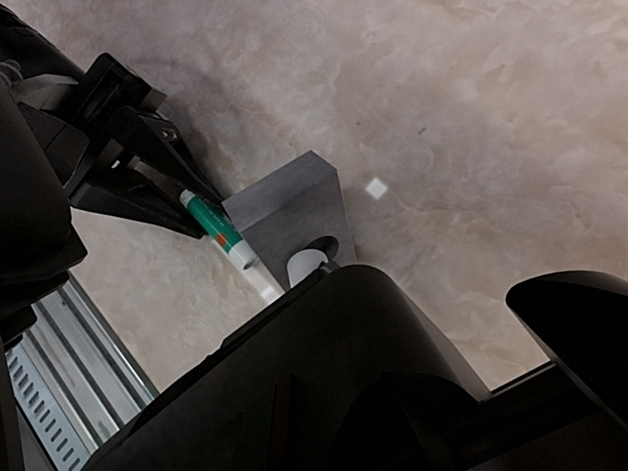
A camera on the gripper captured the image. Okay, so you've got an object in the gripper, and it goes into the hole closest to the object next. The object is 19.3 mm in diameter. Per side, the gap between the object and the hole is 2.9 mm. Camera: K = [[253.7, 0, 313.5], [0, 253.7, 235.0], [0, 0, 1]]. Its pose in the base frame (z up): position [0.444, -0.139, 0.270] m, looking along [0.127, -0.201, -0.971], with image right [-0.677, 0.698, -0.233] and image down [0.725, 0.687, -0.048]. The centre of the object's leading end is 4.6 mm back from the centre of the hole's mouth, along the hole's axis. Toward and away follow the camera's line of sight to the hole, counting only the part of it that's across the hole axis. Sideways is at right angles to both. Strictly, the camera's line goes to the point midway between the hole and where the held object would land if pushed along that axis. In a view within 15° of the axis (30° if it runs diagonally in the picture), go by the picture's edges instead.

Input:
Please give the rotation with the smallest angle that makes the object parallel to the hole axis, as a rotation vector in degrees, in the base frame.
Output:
[-14, -5, 10]
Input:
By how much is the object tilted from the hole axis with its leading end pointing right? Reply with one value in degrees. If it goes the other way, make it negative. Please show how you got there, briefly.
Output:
Leading end at (307,264)
10 mm back along its center line: (312,280)
If it were straight, that would be at (318,279)
The difference has a component of 5.8 px left
At about 2.26 px/mm, that's 5.8 / 2.26 = 2.6 mm
Its rear end leans asin(2.6 / 10) = 15° that way, so its leading end points right
Answer: 15
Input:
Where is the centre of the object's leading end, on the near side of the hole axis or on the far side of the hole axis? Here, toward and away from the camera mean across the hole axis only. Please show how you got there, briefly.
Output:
Leading end at (307,264), hole at (318,255)
Gap along the axis ≈ 4.6 mm
Pushed straight in, it lands at (302,258)
Its miss has a component of 7.7 px to the near side
Scale that way ≈ 1.16 px/mm
Offset = 7.7 / 1.16 = 6.6 mm
Answer: near side
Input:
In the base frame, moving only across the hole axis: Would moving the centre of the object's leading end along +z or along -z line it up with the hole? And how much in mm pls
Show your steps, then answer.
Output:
Move right ≈ 6.9 mm, along [-0.97, 0.11, -0.21]
Move to the far side ≈ 6.6 mm, along [0.24, 0.44, -0.87]
z: 6.9 × -0.21 + 6.6 × -0.87 = -7.2 mm
Answer: -z, 7.2 mm
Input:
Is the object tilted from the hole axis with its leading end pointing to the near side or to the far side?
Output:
far side
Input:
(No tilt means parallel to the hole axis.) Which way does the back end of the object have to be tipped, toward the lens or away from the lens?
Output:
Away from the lens
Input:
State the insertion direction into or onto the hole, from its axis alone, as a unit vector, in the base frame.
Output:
[0.00, -0.89, -0.45]
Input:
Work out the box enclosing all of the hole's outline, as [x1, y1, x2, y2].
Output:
[296, 235, 338, 274]
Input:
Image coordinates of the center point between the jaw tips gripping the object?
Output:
(319,287)
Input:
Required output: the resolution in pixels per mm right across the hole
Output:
2.0
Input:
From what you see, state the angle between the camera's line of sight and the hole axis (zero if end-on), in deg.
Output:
56°
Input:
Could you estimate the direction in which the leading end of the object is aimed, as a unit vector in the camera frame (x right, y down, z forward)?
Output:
[-0.22, -0.62, 0.75]
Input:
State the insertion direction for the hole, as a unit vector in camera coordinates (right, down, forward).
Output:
[-0.52, -0.59, 0.62]
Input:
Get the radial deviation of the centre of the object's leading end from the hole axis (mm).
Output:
9.5 mm
